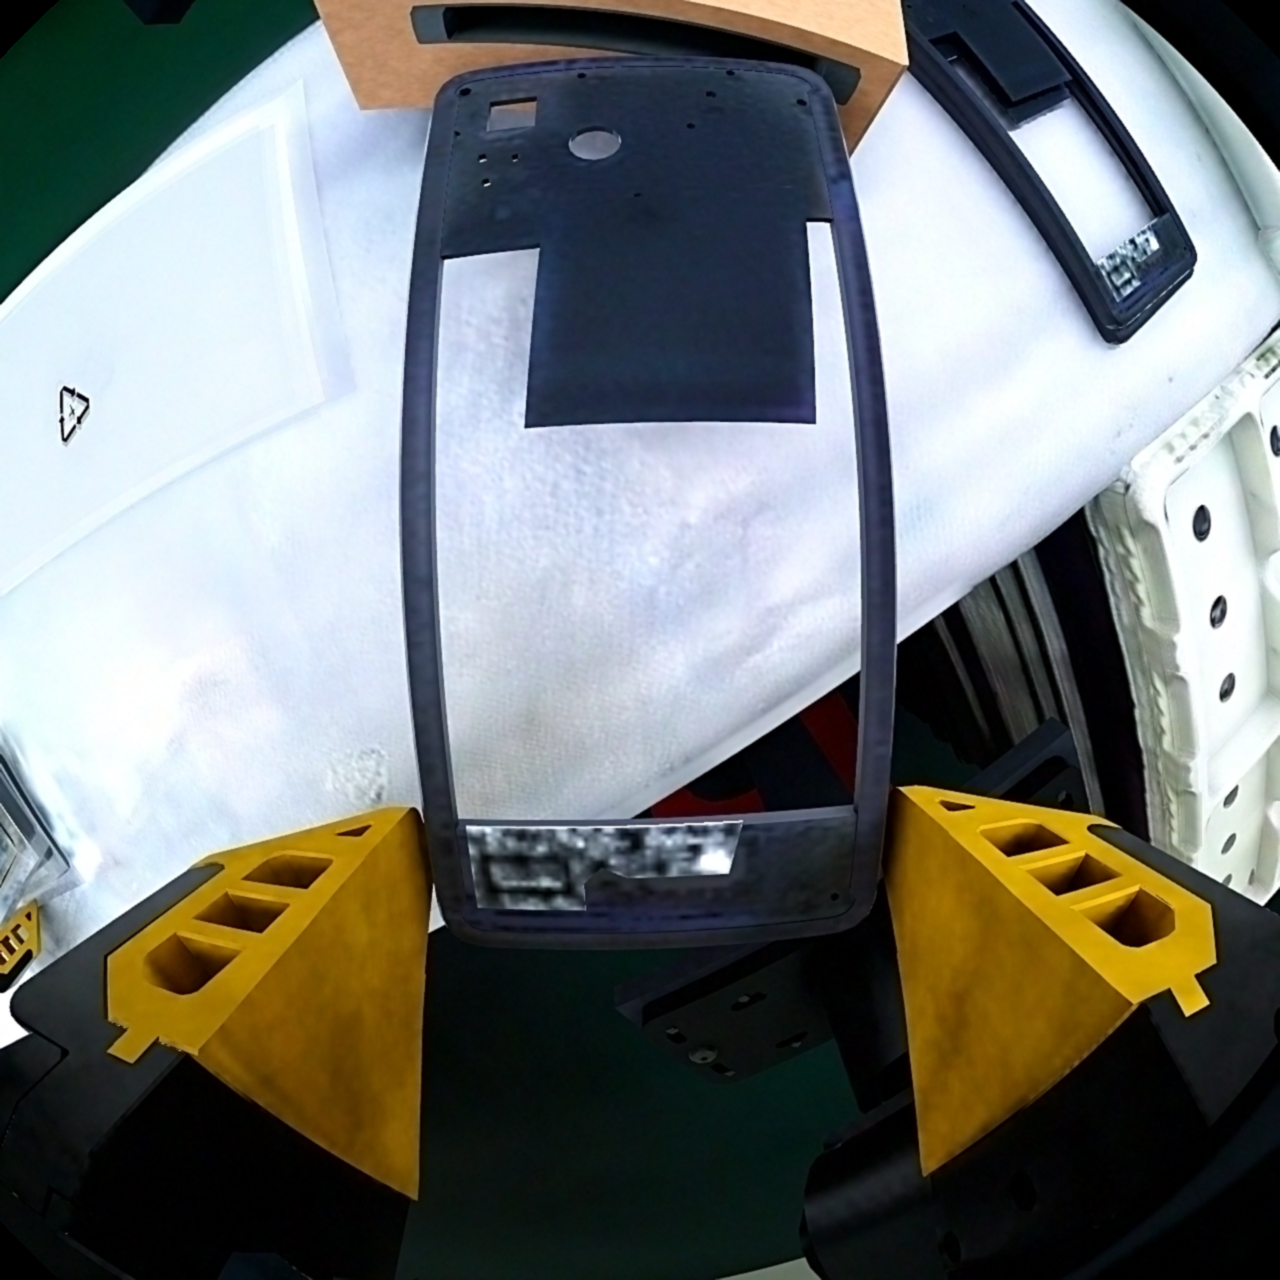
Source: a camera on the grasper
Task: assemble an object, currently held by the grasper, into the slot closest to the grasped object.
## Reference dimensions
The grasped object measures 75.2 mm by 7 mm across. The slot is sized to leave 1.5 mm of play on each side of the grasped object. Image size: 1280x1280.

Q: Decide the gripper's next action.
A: Tilt the object's rear end 13° to the left, pivoting on its leading end. Turn it 4° clockwise, as seen from its rear end. Shift the object 2.7 mm to the left. Then slide it straight in.
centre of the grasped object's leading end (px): [632, 64]
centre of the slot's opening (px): [630, 33]
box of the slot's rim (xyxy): [440, 7, 830, 93]
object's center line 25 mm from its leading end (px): [636, 149]
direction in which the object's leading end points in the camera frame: [-0.03, -0.99, -0.11]
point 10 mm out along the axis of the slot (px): [620, 58]
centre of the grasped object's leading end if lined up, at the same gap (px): [620, 57]
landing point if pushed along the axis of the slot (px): [641, 40]
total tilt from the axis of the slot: 13°
